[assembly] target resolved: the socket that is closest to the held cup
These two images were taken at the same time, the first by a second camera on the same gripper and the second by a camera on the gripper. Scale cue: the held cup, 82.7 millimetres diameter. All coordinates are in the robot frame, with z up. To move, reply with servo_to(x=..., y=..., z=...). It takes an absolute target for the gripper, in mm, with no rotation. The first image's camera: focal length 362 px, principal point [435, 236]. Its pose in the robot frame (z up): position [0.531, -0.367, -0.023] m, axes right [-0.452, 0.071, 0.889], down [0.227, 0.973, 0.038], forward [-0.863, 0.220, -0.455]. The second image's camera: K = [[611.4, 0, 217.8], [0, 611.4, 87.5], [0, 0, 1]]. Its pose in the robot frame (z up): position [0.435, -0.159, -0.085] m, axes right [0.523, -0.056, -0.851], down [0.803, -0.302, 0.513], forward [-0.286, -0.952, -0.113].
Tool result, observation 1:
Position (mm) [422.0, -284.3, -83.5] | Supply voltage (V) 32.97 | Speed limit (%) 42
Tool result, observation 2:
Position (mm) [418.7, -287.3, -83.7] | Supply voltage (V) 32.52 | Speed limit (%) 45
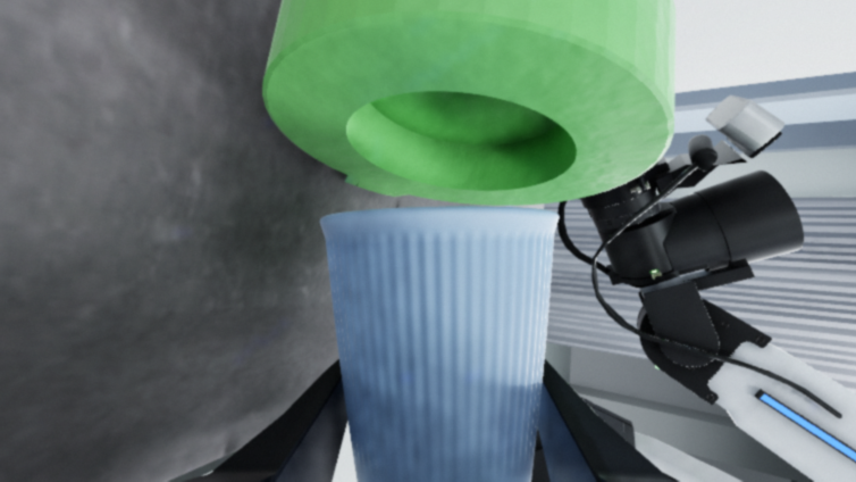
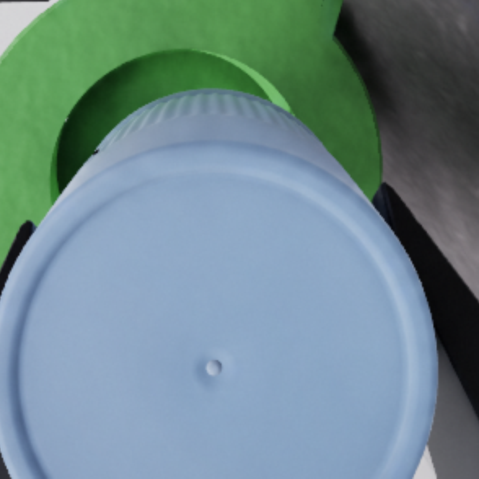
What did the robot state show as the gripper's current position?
[418.7, -287.3, -83.7]
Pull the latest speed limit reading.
45%
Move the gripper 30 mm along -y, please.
servo_to(x=418.7, y=-317.3, z=-83.7)
